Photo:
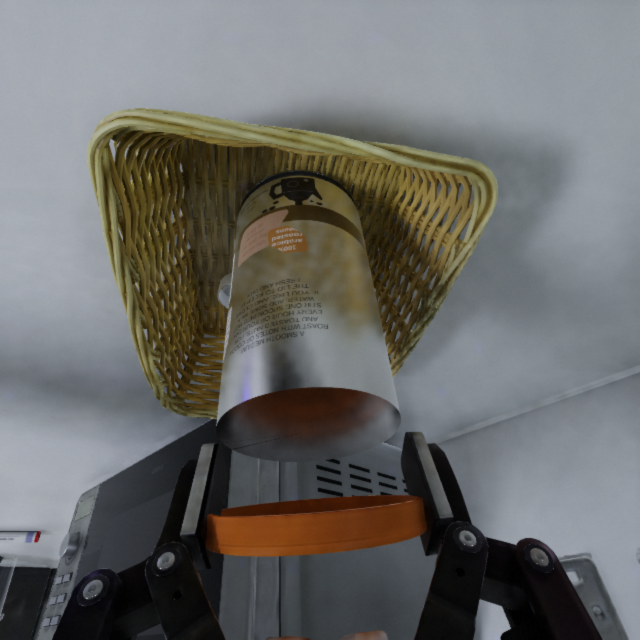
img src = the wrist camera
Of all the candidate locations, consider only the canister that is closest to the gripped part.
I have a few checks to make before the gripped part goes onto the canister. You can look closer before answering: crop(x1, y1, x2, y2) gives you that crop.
crop(150, 290, 500, 640)
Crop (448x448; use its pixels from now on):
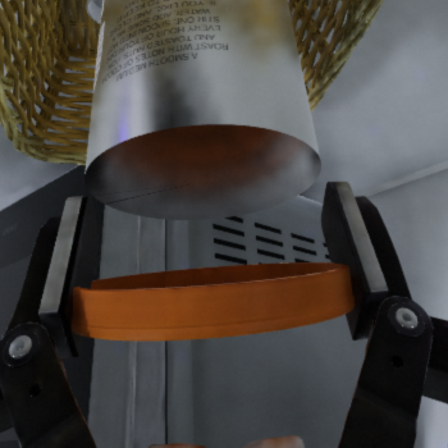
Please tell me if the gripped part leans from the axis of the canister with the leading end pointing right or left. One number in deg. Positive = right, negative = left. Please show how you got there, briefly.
Leading end at (211, 273)
10 mm back along its center line: (214, 313)
If it were straight, that would be at (214, 313)
The difference has a component of 0.2 px right
At about 3.66 px/mm, that's 0.2 / 3.66 = 0.1 mm
Its tail end leans asin(0.1 / 10) = 1° that way, so its leading end points left
Answer: -1
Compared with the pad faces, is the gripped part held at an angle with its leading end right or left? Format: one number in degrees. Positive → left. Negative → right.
+1
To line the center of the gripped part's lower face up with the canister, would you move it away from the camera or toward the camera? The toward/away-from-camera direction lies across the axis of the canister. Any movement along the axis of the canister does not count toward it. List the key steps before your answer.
Leading end at (211, 273), canister at (204, 180)
Gap along the axis ≈ 26.0 mm
Pushed straight on, it lands at (207, 185)
Its miss has a component of 4.5 px away from the camera
Scale that way ≈ 1.24 px/mm
Offset = 4.5 / 1.24 = 3.6 mm
Answer: Toward
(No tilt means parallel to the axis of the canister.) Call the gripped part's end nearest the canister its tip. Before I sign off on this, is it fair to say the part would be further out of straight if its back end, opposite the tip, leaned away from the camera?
Yes
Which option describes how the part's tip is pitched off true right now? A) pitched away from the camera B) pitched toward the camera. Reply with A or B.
B
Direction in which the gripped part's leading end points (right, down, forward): [-0.07, -0.93, 0.37]
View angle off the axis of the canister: 68 deg
